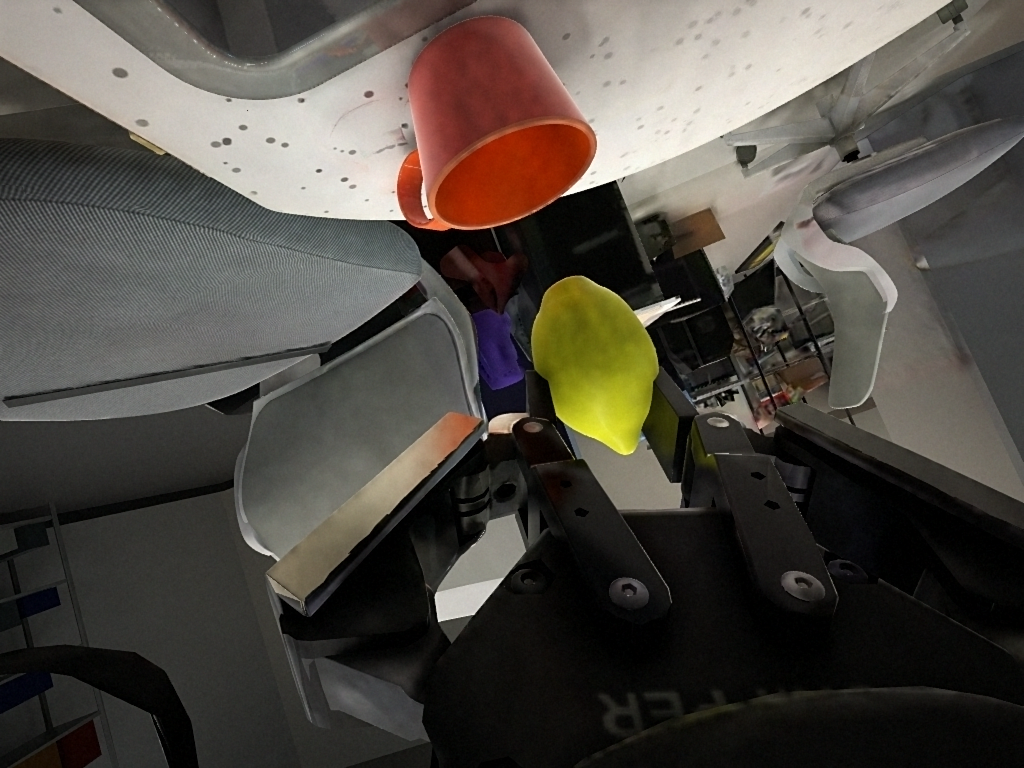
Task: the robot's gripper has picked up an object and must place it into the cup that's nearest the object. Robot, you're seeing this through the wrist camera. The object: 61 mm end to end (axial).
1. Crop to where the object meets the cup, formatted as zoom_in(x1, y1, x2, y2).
zoom_in(360, 70, 860, 570)
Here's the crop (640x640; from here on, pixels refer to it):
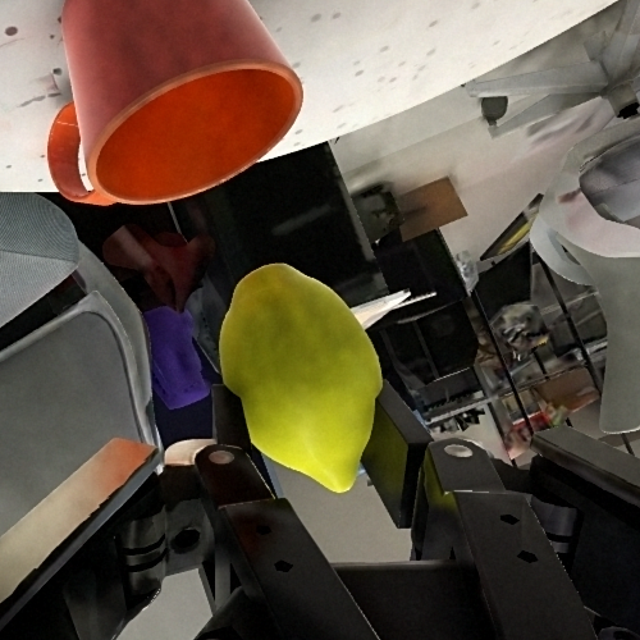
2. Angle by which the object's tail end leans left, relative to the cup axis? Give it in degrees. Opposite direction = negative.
0.9
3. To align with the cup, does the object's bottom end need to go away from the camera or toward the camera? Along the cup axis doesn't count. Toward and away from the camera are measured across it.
toward
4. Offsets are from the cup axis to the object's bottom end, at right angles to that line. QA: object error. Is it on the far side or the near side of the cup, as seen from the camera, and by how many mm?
Far side, 7.0 mm
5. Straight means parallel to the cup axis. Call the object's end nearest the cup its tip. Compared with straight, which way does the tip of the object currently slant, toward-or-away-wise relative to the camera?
Toward the camera
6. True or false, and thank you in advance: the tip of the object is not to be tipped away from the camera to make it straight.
False
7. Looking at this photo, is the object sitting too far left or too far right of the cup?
It's sitting too far right.
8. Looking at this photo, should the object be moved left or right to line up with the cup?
It should be moved left.
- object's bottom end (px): [260, 268]
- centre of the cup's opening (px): [196, 144]
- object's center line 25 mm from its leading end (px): [293, 359]
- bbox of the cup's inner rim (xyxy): [96, 70, 296, 201]
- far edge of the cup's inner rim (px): [213, 184]
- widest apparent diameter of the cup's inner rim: 215 px
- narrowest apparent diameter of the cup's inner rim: 102 px
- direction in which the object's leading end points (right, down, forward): [-0.34, -0.94, 0.04]
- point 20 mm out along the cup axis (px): [224, 215]
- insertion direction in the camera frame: [-0.35, -0.93, 0.11]
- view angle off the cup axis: 63.4°
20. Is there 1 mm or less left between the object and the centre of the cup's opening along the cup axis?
no
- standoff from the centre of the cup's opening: 34.5 mm
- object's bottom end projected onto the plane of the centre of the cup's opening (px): [213, 150]
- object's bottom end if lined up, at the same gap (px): [244, 267]
